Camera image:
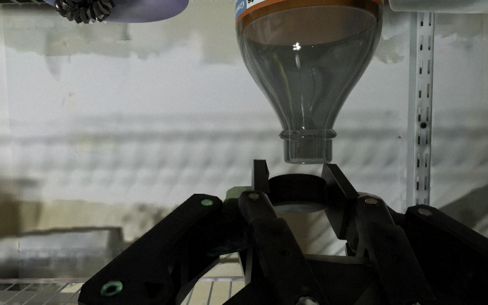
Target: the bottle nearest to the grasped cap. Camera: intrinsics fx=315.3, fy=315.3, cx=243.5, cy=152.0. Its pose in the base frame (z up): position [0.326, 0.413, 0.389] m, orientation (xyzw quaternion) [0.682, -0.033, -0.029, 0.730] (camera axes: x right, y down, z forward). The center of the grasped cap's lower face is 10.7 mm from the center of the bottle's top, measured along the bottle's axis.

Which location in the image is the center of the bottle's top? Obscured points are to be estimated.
(307, 162)
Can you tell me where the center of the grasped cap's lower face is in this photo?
(295, 183)
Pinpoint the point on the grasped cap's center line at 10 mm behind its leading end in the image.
(296, 202)
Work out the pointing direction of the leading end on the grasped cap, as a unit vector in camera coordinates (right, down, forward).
[0.04, -0.92, 0.39]
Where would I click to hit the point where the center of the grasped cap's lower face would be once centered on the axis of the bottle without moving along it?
(307, 183)
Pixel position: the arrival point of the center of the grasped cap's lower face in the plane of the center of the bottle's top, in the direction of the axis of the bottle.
(295, 162)
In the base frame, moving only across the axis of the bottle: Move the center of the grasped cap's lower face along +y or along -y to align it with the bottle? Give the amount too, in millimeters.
Unclear from this view: probably between 4.0 mm -y and 10.0 mm +y. A closer look or another angle would help.
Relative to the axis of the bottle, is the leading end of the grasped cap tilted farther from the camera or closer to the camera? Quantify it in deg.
farther, 27.0 degrees
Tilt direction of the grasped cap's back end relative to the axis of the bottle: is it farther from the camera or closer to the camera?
closer
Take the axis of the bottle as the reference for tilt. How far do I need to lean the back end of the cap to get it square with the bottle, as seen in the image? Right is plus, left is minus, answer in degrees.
-2.1°
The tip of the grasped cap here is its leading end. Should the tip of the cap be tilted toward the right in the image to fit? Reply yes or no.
yes
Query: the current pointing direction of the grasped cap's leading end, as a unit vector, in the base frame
[0.01, -0.46, -0.89]
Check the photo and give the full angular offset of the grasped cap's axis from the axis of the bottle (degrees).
27.1 degrees
